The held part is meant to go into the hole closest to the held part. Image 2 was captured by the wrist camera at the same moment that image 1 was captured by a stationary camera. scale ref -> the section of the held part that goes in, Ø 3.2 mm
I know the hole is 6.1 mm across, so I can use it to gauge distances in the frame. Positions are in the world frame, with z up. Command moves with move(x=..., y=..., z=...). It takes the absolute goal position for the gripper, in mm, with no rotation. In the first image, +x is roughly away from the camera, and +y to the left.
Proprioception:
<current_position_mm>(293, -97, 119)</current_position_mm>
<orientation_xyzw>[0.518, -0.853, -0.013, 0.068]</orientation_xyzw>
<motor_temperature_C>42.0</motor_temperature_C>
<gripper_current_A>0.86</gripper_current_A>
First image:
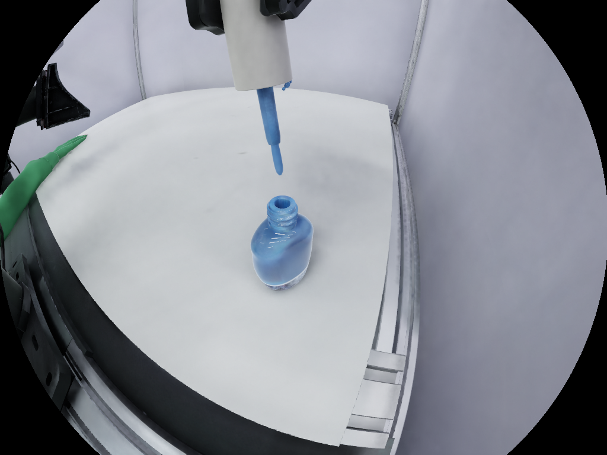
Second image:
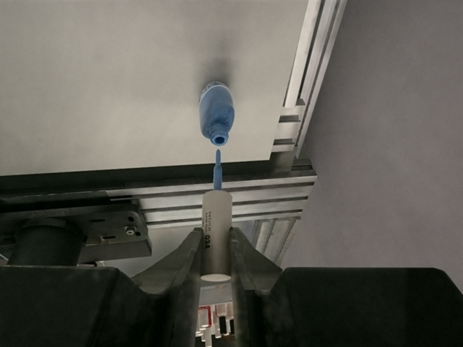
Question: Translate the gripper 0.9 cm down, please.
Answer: move(x=293, y=-97, z=110)
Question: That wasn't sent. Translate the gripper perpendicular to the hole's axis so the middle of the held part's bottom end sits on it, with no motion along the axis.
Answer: move(x=290, y=-98, z=119)
